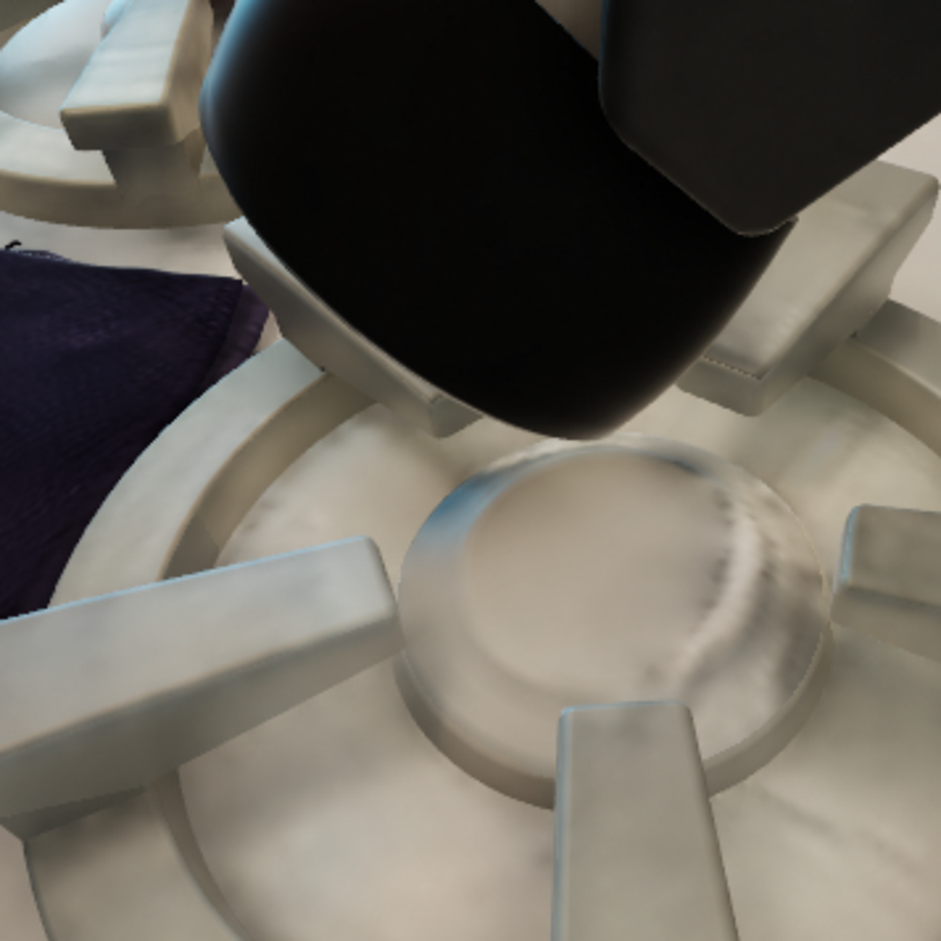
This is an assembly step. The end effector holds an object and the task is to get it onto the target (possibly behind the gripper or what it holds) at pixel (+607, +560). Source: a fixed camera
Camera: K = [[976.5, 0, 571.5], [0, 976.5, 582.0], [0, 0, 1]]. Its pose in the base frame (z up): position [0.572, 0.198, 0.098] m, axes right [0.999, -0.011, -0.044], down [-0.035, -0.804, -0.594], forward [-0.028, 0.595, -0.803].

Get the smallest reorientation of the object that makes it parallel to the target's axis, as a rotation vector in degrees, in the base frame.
[11, -42, 0]
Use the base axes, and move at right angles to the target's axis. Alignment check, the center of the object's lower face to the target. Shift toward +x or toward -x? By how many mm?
+x, 12.3 mm
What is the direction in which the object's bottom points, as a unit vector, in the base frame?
[-0.66, -0.17, -0.73]
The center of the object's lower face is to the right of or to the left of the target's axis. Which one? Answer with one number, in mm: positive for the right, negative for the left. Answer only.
-12.9
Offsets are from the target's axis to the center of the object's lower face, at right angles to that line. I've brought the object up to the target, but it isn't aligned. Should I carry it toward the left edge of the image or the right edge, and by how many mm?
The right edge, 12.9 mm
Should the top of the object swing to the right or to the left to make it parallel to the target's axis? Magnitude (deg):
left, 42.1°
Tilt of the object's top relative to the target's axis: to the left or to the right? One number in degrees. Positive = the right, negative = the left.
42.1
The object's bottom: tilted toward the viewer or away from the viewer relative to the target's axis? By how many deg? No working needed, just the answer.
toward, 8.7°
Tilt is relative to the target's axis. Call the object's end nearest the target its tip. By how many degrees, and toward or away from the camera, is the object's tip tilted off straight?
8.7 degrees, toward the camera.
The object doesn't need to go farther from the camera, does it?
Yes, it does.
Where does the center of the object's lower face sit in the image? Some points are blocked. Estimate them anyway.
[424, 272]
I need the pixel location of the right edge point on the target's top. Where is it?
[769, 543]
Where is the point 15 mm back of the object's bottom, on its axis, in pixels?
[559, 86]
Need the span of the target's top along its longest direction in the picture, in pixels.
324 px
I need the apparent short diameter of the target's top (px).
256 px
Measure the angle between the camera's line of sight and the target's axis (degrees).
37.8°
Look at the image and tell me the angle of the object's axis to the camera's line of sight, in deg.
67.1°
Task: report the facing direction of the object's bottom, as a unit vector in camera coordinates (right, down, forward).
[-0.62, 0.59, 0.51]
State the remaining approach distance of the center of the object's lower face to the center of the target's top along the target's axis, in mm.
43.4 mm
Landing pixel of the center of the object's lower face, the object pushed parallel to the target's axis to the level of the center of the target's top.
[492, 625]
